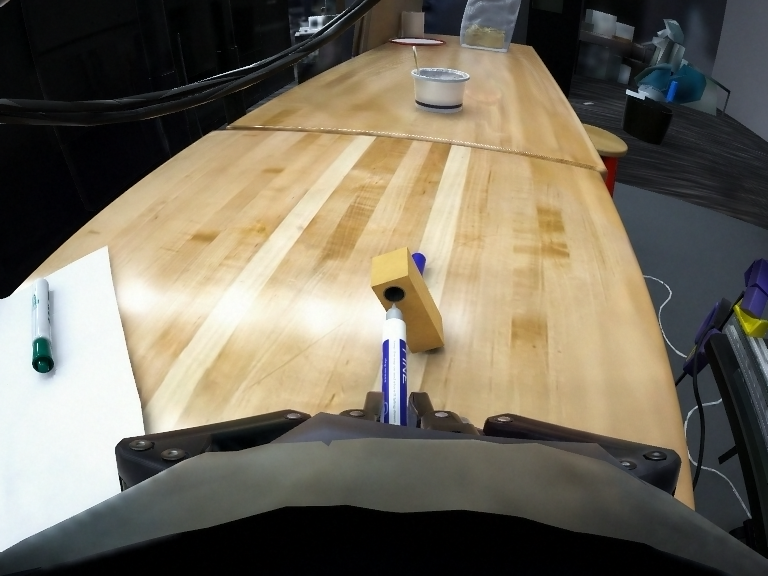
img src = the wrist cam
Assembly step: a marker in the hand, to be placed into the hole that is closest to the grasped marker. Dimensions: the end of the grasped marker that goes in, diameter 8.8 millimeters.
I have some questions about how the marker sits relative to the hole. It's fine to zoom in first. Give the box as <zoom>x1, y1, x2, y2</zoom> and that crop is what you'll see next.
<zoom>340, 260, 440, 360</zoom>
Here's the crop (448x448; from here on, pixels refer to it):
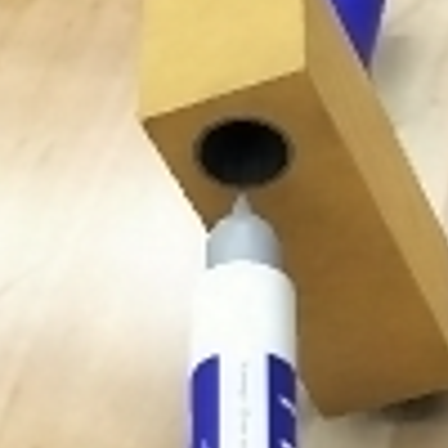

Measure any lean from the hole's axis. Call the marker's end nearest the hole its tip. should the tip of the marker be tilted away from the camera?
yes

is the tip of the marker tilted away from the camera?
no

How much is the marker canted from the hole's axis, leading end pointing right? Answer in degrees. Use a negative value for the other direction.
-1

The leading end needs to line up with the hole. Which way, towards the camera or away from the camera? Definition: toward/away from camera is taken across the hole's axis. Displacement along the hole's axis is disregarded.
towards
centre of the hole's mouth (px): (243, 153)
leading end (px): (242, 196)
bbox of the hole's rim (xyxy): [199, 120, 288, 185]
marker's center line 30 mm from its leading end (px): (243, 403)
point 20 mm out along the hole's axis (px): (242, 276)
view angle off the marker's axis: 48 deg
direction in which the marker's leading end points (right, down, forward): [0.01, -0.72, 0.69]
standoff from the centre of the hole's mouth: 0.0038 m
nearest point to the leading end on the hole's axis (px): (243, 175)
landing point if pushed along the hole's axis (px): (242, 174)
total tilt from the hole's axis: 4 deg
